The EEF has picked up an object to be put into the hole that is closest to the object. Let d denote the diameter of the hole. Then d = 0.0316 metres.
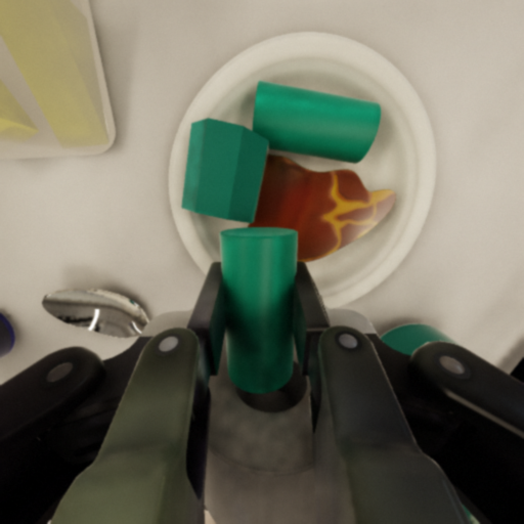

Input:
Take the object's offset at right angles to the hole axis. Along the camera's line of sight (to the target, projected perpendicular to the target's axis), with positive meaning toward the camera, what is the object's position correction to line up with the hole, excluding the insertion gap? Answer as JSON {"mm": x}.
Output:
{"mm": 2}
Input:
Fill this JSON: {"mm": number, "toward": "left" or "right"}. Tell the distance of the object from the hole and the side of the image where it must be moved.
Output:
{"mm": 4, "toward": "right"}
